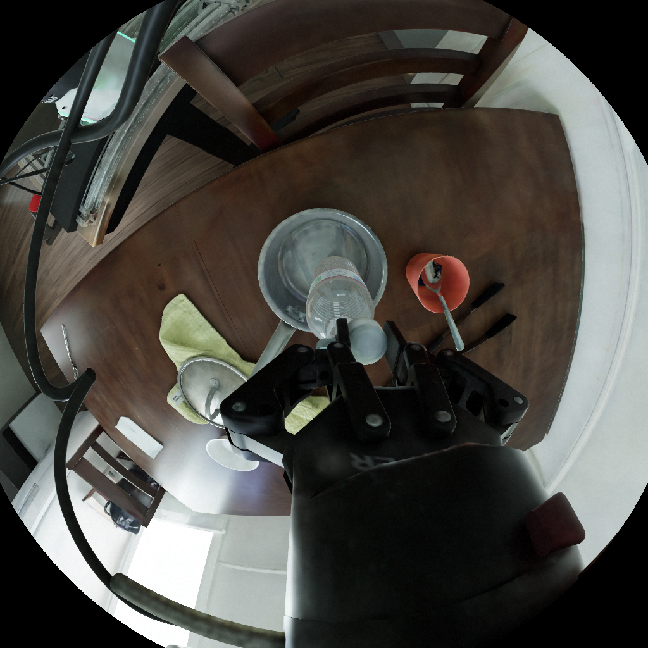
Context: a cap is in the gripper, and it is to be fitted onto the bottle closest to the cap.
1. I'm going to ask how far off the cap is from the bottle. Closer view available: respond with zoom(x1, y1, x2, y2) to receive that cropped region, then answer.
zoom(310, 270, 420, 380)
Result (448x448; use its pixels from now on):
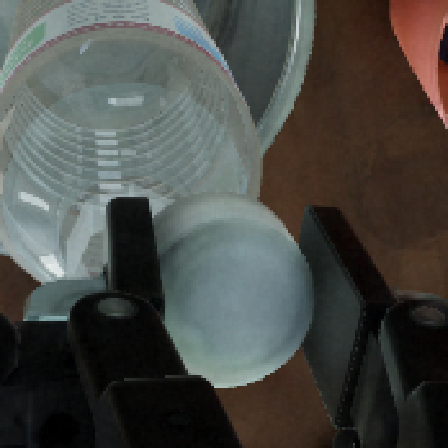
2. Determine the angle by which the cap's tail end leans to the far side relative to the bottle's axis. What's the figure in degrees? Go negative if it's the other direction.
-7
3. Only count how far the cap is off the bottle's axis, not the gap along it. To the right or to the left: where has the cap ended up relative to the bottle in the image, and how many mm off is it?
To the right, 14.2 mm
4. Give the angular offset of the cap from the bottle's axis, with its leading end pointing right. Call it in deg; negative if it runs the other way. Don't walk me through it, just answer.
-3
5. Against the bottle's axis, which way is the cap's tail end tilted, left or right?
right
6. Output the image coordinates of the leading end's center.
[212, 272]
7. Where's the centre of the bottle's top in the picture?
[132, 273]
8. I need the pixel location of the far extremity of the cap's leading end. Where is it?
[225, 348]
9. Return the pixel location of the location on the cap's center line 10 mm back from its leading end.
[222, 293]
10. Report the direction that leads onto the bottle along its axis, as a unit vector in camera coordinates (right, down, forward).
[0.02, -0.42, 0.91]
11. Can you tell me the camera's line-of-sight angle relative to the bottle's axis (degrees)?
28
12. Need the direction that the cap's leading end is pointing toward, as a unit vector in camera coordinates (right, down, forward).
[-0.01, -0.29, 0.96]
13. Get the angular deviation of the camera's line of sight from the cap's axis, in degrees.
22
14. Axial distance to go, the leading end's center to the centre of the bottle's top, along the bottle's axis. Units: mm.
9.4 mm
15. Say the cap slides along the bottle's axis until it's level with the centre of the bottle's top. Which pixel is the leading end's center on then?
[206, 248]
